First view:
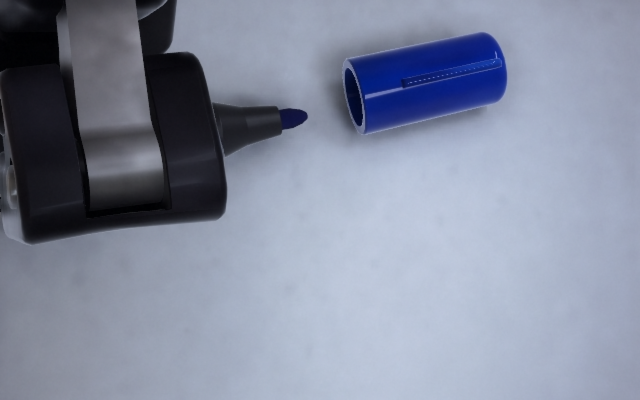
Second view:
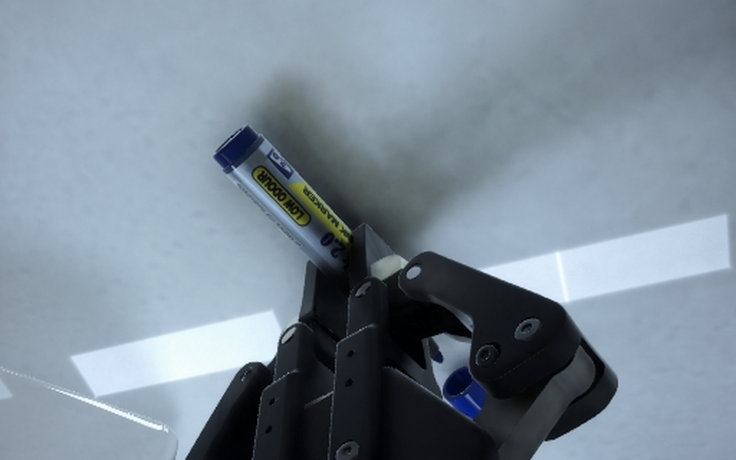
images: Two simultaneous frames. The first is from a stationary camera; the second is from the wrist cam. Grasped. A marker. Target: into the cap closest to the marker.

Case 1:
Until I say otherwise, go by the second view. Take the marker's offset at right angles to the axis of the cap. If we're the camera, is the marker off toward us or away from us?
away from us
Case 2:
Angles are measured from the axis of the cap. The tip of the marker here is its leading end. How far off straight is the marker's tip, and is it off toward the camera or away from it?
4°, away from the camera
